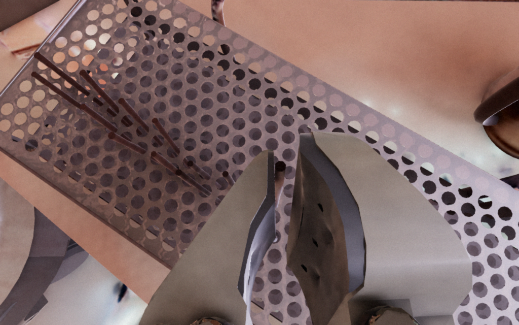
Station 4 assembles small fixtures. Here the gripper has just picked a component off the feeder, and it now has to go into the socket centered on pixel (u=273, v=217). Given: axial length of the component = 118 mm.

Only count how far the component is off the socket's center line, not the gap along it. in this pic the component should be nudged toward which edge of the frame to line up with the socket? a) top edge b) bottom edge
b
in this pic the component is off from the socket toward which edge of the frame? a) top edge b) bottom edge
a
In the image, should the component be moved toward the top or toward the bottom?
Bottom
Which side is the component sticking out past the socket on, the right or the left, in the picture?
right
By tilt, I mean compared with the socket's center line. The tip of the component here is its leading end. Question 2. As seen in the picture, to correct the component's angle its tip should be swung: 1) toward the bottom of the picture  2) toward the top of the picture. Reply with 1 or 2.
1
